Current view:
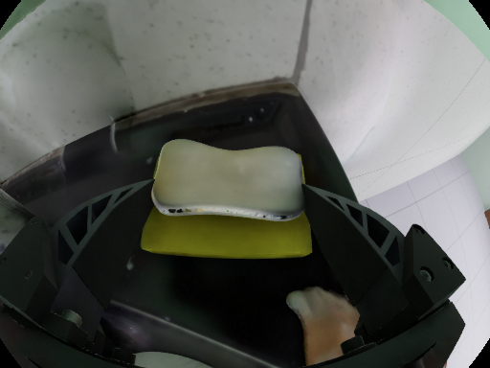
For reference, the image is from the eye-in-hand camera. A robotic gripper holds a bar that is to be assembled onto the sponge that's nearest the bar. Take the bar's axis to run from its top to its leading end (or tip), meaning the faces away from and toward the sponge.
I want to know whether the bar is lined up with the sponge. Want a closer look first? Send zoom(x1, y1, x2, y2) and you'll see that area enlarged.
zoom(50, 50, 350, 350)
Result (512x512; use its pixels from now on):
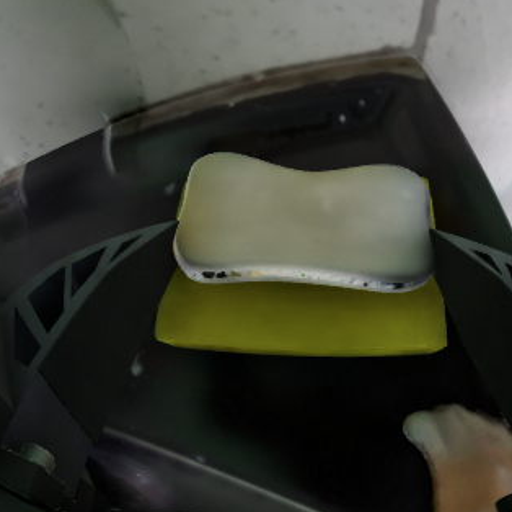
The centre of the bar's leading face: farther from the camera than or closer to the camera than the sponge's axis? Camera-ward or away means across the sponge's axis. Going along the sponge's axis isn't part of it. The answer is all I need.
farther
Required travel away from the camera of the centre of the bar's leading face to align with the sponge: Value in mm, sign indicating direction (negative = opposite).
-4.8
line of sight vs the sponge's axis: 21.8 deg
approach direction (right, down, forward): [-0.01, 0.43, 0.90]
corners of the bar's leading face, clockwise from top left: [204, 175], [413, 186], [429, 291], [182, 282]
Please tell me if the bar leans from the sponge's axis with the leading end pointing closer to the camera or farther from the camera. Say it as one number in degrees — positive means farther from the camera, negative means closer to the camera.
-3.3
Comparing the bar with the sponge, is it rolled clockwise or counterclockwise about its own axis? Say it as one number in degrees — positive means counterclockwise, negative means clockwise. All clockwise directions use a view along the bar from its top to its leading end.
0.3
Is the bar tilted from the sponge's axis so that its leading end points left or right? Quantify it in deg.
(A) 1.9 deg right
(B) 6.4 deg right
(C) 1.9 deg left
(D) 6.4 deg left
D
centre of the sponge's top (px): [298, 254]
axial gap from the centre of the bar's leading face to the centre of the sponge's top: 8.9 mm
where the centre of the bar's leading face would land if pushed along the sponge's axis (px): [310, 240]
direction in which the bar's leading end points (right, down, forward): [-0.11, 0.50, 0.86]
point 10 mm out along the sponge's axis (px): [295, 243]
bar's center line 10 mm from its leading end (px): [310, 214]
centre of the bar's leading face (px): [309, 229]
